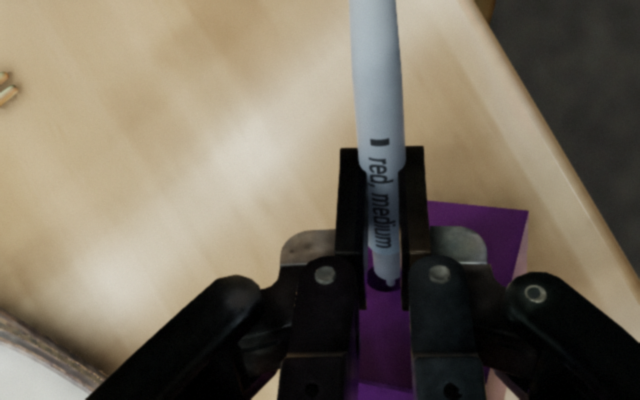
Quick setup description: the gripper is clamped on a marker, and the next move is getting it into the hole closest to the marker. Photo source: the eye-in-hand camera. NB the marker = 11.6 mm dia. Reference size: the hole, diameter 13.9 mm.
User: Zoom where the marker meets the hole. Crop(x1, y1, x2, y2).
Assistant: crop(310, 130, 490, 310)
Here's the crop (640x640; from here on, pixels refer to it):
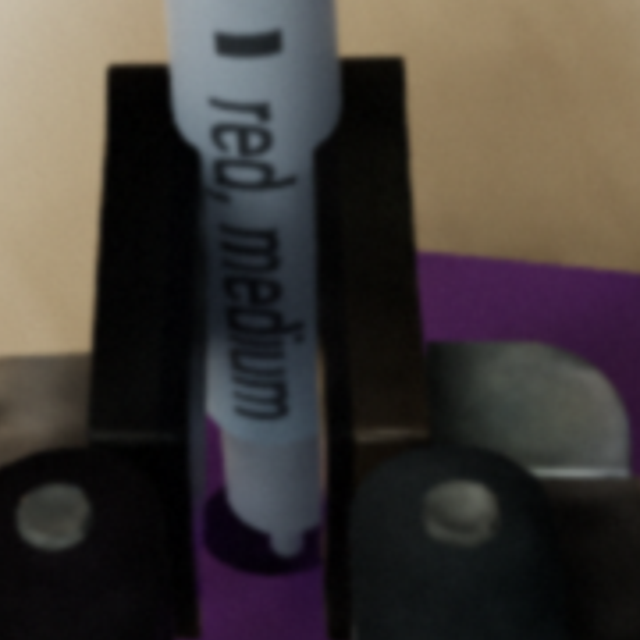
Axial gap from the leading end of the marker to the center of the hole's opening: 0.0002 m
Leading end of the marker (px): [287, 549]
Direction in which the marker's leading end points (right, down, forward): [0.11, 0.66, 0.75]
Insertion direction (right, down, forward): [0.13, 0.82, 0.56]
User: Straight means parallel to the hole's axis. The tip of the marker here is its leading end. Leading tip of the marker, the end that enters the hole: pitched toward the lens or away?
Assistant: Away
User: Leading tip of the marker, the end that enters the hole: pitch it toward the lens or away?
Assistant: Toward the lens
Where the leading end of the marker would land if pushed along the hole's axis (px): [287, 551]
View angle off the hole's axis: 50 degrees
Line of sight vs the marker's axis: 34 degrees
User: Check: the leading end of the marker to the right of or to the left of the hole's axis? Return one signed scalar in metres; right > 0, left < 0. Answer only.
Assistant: 0.0005
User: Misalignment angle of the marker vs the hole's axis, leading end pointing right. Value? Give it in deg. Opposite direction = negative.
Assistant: -1
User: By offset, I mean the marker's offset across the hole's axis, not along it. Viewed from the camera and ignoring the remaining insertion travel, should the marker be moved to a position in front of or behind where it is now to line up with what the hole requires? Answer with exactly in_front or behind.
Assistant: behind
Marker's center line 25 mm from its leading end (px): [275, 364]
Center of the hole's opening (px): [279, 520]
